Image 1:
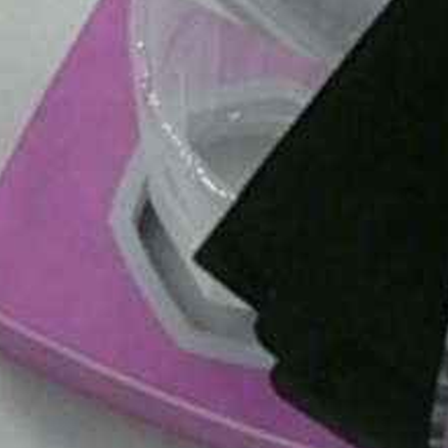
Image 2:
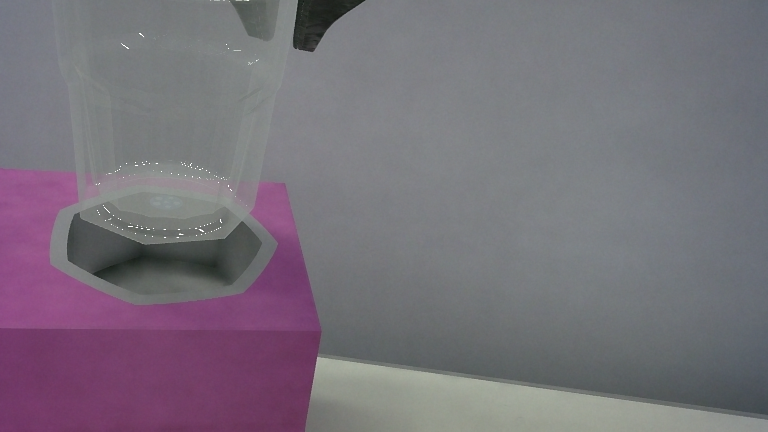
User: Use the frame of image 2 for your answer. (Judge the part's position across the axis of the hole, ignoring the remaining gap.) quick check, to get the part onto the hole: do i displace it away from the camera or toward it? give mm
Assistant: toward the camera, 0.9 mm
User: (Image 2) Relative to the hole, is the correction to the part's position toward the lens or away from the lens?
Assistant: Toward the lens
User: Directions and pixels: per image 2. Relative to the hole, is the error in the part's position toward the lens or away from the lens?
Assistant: Away from the lens
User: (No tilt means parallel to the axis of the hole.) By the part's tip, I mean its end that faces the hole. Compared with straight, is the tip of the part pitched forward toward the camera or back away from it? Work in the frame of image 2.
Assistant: The tip is pitched forward toward the camera.
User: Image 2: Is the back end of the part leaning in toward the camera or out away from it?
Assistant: away
